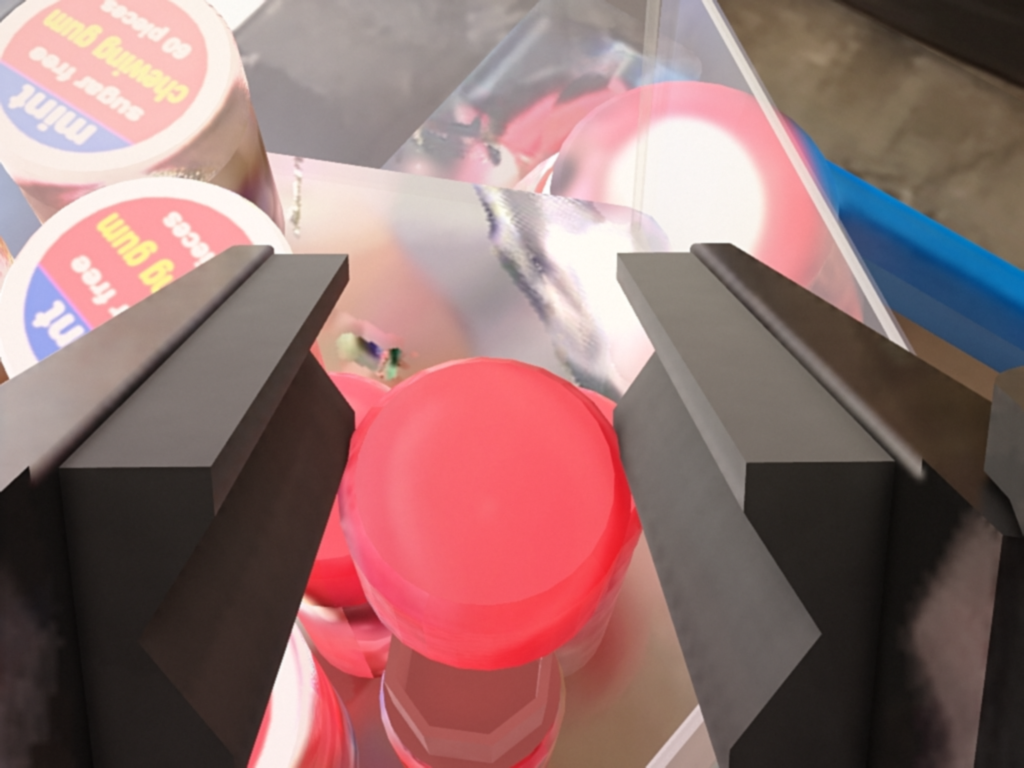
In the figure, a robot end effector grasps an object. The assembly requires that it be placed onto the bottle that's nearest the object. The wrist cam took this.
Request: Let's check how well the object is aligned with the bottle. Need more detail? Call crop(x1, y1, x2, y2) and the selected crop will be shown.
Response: crop(170, 238, 700, 768)
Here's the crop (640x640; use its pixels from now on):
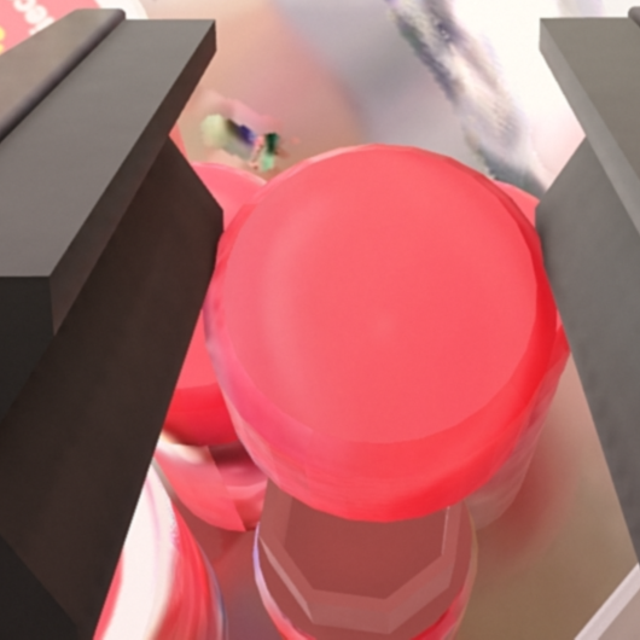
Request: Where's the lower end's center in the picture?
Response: [380, 364]
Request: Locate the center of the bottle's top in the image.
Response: [362, 506]
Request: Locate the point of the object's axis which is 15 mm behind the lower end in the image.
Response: [380, 308]
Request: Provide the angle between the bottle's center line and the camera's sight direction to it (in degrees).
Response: 12°
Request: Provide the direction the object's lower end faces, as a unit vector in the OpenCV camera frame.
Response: [-0.02, 0.43, 0.90]
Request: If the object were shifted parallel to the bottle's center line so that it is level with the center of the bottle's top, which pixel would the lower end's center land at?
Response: [382, 455]
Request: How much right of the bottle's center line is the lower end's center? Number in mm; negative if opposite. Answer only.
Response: 2
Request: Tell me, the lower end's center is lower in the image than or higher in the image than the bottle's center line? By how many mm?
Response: higher, 6 mm
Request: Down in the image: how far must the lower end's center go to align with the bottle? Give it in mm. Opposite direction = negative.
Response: 6
